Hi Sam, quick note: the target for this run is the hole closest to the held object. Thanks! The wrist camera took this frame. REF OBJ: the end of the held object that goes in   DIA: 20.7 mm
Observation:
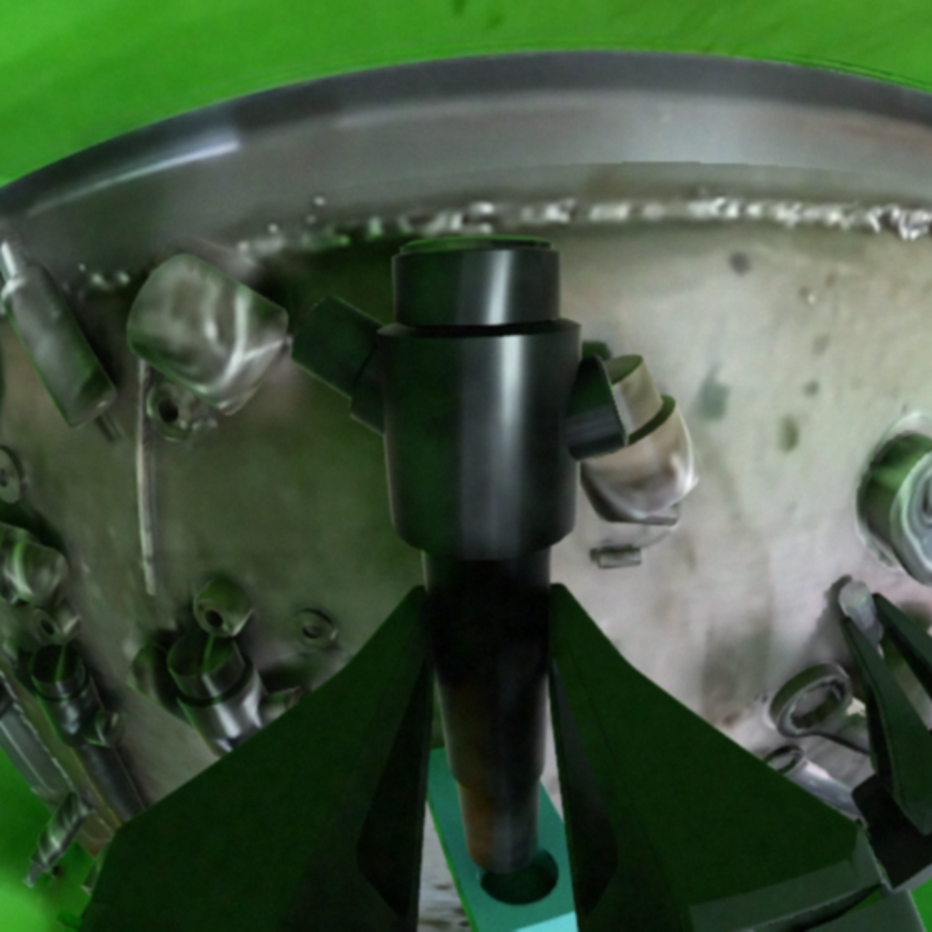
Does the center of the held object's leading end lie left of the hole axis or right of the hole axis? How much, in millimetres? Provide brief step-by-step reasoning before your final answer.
Leading end at x=502, y=846, hole at x=518, y=872
Gap along the axis ≈ 8.8 mm
Pushed straight in, it lands at x=502, y=858
Its miss has a component of 15.5 px left
Scale that way ≈ 3.31 px/mm
Offset = 15.5 / 3.31 = 4.7 mm
Answer: 4.7 mm left
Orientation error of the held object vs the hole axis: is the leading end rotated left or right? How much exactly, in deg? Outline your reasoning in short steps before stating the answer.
Leading end at x=502, y=846
50 mm back along its center line: x=496, y=750
If it were straight, that would be at x=501, y=748
The difference has a component of 4.9 px left
At about 4.22 px/mm, that's 4.9 / 4.22 = 1.2 mm
Its back end leans asin(1.2 / 50) = 1° that way, so its leading end points right
Answer: 1° right
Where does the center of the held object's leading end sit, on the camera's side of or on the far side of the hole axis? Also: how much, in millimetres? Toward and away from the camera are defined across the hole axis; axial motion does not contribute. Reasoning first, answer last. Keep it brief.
Leading end at x=502, y=846, hole at x=518, y=872
Gap along the axis ≈ 8.8 mm
Pushed straight in, it lands at x=502, y=858
Its miss has a component of 13.4 px away from the camera
Scale that way ≈ 2.58 px/mm
Offset = 13.4 / 2.58 = 5.2 mm
Answer: 5.2 mm to the far side
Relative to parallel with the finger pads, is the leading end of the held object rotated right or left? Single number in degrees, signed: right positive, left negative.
1
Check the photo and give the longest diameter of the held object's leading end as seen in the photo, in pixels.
71
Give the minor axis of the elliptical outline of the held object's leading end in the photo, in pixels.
55
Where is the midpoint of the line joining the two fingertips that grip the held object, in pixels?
x=489, y=607
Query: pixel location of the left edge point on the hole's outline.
x=477, y=871
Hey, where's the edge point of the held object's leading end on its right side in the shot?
x=538, y=845
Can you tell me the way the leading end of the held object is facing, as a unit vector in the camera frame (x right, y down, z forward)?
[0.02, 0.97, 0.23]
